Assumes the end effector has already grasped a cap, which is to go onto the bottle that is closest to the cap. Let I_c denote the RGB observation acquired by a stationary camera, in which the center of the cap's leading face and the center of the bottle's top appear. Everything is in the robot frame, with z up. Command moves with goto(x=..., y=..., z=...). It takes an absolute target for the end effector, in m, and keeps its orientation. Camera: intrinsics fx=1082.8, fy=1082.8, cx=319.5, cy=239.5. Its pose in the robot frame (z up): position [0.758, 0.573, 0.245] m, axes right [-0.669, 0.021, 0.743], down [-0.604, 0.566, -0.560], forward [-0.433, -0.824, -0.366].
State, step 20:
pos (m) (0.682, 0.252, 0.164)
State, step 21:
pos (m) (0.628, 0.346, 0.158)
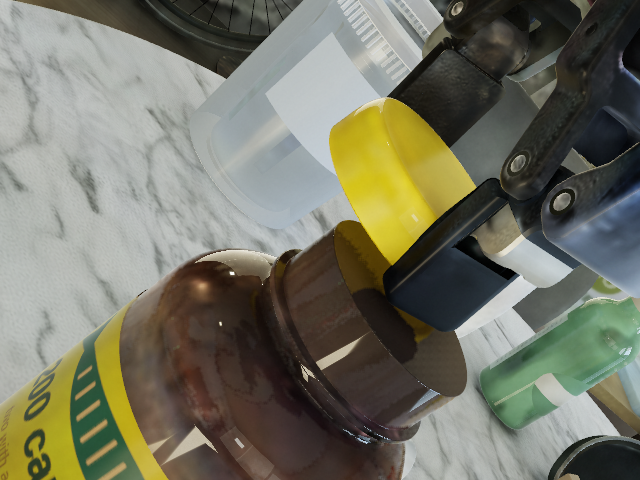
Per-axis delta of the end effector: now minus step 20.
(-0.054, 0.094, -0.006)
